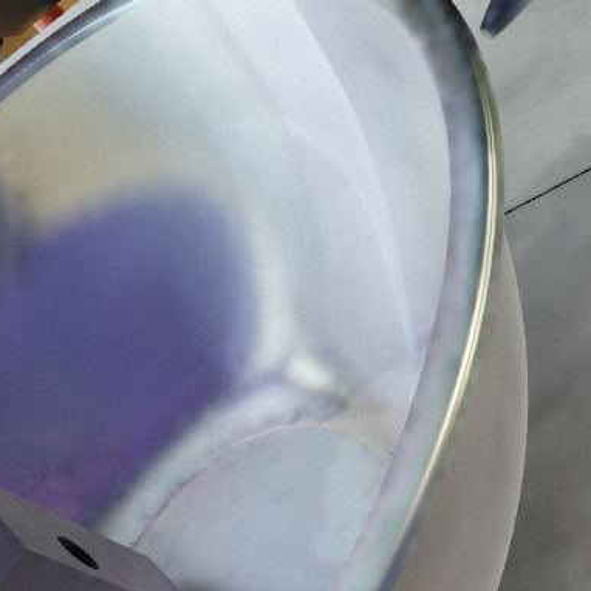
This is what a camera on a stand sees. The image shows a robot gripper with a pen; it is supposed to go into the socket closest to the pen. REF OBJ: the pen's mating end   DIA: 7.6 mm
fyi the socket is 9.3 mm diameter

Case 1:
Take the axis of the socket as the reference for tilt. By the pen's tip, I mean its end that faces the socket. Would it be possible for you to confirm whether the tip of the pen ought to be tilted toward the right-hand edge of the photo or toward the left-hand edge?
It ought to be tilted toward the left-hand edge.

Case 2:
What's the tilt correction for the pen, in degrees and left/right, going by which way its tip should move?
4° left

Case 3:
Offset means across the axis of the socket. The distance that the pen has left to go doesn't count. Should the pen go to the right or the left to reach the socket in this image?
The right

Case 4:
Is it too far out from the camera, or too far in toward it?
Too far in toward the camera, 4 mm.

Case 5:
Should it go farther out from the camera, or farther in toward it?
Farther out from the camera, 4 mm.
